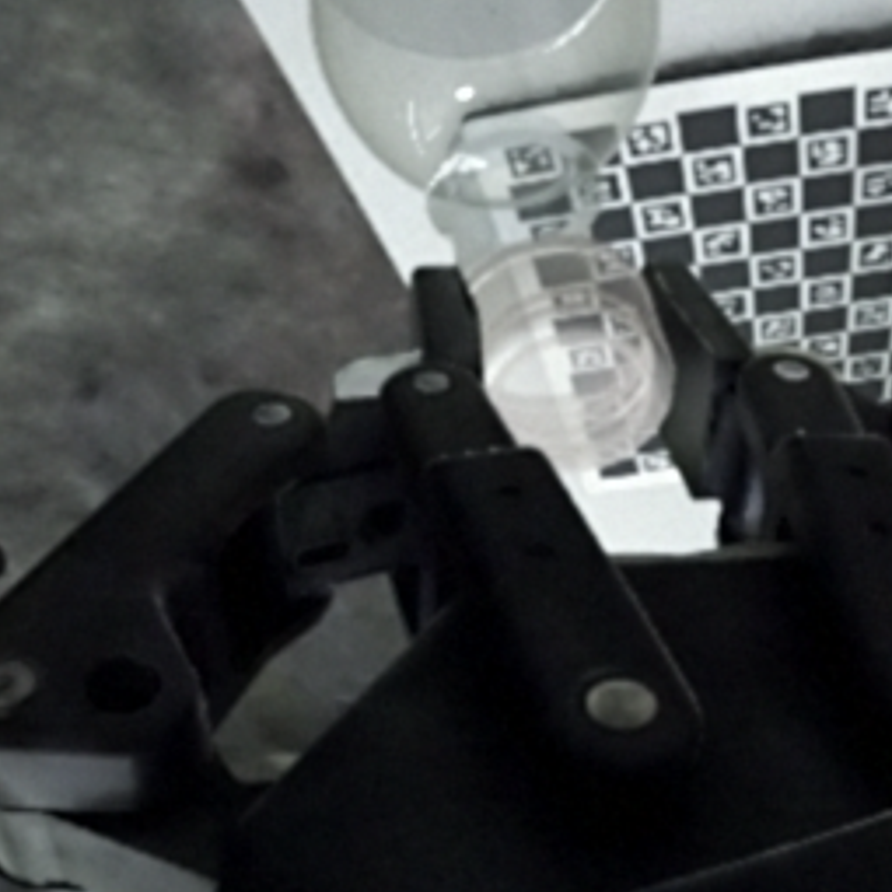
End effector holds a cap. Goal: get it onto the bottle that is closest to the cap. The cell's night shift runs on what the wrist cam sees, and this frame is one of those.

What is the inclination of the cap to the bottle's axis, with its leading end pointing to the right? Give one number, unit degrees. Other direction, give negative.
-4

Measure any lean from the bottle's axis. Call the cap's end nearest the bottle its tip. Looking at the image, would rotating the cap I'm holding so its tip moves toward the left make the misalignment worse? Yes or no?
Yes

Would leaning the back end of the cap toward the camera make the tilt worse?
Yes

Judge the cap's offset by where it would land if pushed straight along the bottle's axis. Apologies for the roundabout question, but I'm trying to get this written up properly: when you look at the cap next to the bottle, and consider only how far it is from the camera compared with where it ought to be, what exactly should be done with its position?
Move it farther from the camera

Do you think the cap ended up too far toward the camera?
Yes
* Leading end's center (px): (550, 319)
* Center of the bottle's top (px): (516, 205)
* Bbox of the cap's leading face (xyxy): [449, 233, 649, 395]
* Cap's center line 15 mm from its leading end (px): (567, 383)
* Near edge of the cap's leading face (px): (536, 236)
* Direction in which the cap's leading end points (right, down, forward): [-0.02, -0.67, 0.74]
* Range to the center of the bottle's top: 19.6 cm
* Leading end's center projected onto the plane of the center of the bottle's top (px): (528, 178)
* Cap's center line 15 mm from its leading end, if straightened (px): (563, 402)
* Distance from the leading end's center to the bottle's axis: 6.7 mm
